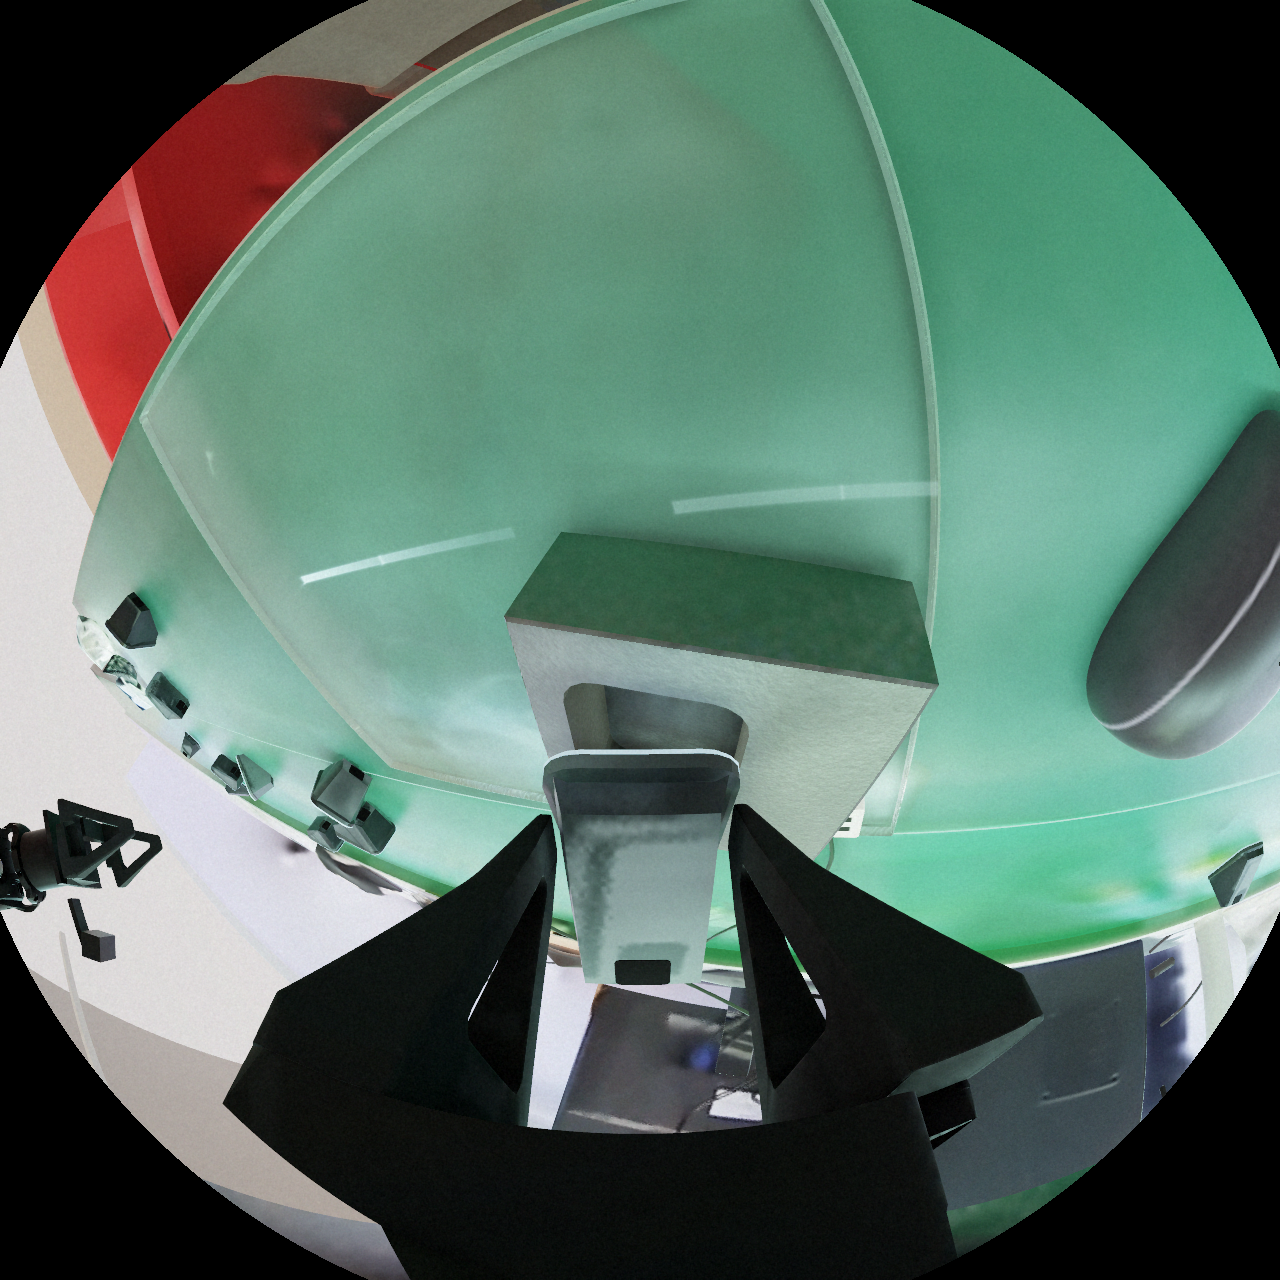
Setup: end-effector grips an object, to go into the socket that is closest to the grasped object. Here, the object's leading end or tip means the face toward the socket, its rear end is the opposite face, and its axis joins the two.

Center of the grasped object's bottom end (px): (641, 814)
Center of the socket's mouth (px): (653, 774)
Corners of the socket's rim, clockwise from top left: (557, 676), (755, 711), (719, 836), (590, 810)
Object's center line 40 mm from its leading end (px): (642, 961)
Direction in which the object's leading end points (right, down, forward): [0.00, -0.71, 0.71]
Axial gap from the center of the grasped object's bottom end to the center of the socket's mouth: 11.4 mm
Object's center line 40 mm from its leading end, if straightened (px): (600, 955)
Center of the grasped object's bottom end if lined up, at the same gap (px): (643, 810)
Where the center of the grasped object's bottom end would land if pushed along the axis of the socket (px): (651, 779)
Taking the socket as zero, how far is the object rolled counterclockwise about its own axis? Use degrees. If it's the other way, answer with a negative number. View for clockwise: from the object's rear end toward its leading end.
-1
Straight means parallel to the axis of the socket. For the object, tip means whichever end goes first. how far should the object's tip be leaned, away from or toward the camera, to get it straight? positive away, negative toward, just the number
-2°
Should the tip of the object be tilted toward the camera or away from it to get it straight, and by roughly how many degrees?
Toward the camera, 2°
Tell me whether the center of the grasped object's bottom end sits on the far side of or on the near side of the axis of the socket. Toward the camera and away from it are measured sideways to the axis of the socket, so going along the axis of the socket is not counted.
Far side
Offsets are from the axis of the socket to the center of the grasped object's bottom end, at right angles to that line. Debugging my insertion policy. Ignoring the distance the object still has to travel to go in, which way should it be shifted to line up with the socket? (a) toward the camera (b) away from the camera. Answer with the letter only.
a
